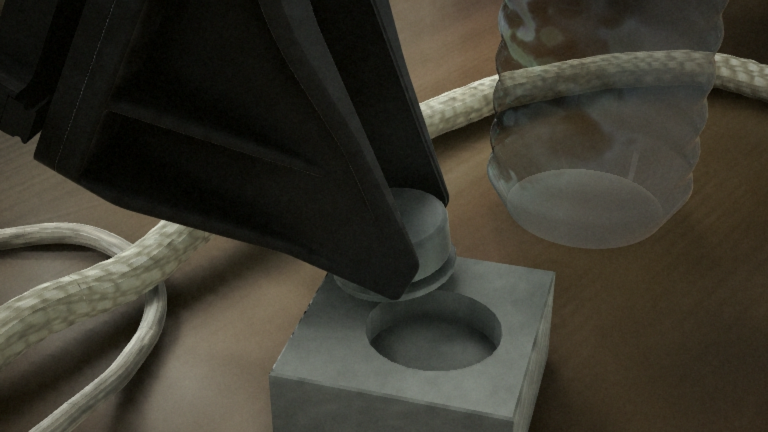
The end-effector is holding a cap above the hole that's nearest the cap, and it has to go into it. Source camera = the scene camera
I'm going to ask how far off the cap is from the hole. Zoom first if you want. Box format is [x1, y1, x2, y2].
[200, 72, 560, 432]
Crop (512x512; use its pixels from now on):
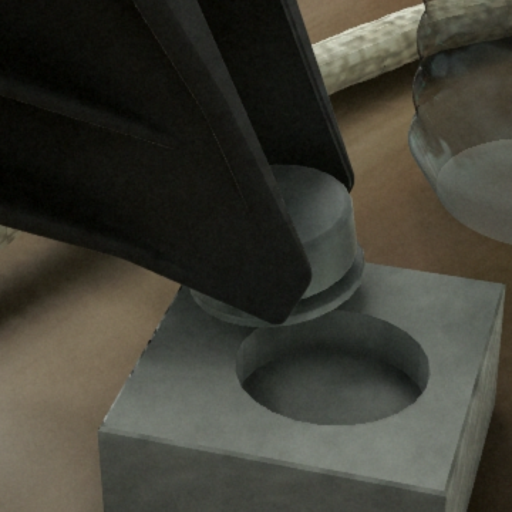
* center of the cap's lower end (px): (277, 273)
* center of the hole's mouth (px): (332, 364)
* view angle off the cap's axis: 53°
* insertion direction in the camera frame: [0.01, 0.85, 0.53]
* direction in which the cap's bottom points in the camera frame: [0.14, 0.81, 0.56]
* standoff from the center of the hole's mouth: 2.6 mm
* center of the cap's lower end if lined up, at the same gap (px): (332, 352)
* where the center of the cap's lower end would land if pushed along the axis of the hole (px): (277, 285)
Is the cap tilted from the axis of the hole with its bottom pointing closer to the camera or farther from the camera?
farther
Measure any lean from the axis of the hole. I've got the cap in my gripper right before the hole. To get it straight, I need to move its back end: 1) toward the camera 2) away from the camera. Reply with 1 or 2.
2
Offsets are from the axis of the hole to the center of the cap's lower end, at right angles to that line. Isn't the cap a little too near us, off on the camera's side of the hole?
No
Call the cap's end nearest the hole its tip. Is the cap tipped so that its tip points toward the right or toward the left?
Its tip points toward the right.
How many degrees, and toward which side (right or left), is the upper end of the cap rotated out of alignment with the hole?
8° to the left
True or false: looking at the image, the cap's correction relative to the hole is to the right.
True
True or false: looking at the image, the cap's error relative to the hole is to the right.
False
